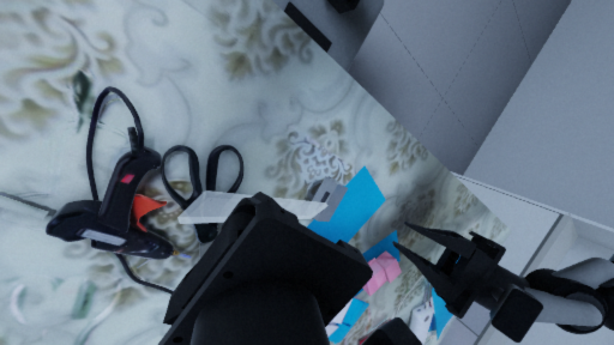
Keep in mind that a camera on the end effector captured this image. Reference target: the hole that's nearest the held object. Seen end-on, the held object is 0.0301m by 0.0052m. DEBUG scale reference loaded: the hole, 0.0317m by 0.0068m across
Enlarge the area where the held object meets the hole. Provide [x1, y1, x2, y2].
[250, 160, 370, 280]
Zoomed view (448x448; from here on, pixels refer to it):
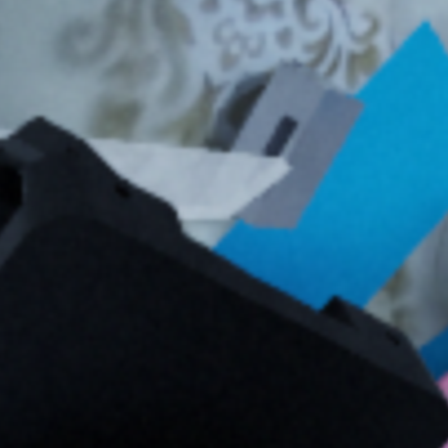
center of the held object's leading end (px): (256, 188)
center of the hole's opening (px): (269, 156)
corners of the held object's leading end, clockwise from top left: (221, 206), (284, 157), (292, 169), (228, 218)
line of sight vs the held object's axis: 25°
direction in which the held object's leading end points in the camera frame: [0.46, 0.15, 0.87]
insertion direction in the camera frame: [0.50, 0.20, 0.84]
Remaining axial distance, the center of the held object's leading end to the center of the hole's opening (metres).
Can't tell exactly at this size: about 0.0000 to 0.0210 m. A closer look would settle it.
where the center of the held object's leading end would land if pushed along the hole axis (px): (259, 188)
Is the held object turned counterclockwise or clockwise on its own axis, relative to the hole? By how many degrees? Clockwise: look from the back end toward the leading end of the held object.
clockwise, 23°
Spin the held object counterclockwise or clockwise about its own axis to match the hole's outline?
counterclockwise
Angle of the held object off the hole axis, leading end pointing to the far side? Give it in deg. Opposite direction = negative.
3
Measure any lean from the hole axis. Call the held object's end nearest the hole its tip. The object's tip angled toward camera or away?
away
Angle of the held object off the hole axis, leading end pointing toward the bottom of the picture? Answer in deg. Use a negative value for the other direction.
-3
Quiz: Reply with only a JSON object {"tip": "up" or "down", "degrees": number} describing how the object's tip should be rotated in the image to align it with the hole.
{"tip": "down", "degrees": 3}
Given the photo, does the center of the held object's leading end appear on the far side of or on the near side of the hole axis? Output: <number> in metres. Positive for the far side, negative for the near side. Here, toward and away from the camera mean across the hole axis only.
0.0021
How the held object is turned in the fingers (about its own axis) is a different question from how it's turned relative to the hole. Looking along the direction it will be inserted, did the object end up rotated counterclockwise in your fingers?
No
